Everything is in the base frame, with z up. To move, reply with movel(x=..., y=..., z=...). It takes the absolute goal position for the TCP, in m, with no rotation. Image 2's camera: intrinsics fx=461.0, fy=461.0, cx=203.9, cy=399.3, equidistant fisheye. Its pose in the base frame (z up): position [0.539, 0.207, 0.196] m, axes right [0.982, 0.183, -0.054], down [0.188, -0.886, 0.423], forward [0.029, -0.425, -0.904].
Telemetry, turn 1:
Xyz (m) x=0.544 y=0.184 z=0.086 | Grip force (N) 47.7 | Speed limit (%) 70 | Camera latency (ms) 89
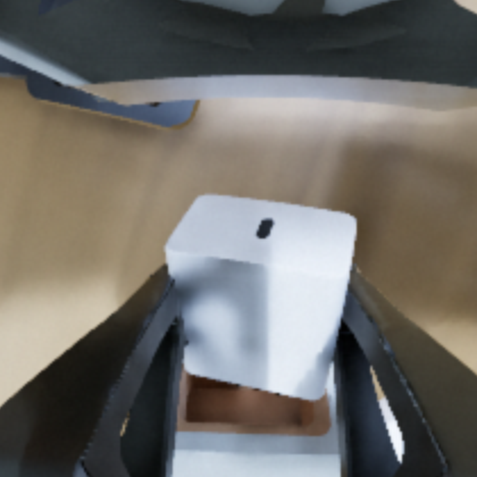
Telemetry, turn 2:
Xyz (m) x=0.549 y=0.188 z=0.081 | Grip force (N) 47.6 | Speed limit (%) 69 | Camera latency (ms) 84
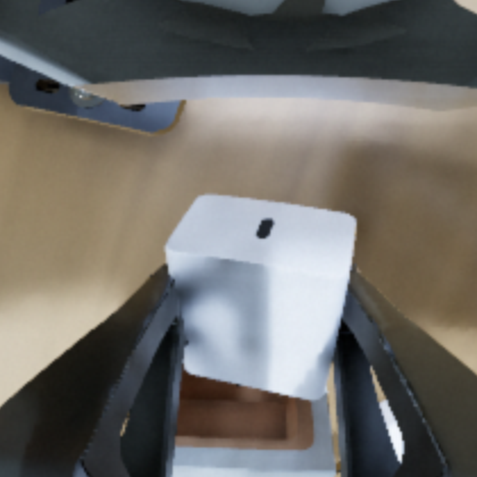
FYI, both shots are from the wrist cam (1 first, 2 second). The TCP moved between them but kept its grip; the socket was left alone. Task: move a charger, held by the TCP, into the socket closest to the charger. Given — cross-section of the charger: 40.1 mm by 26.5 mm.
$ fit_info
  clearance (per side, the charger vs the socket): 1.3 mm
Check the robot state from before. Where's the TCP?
x=0.549 y=0.188 z=0.081
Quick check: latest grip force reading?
47.6 N
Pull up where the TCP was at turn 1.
x=0.544 y=0.184 z=0.086
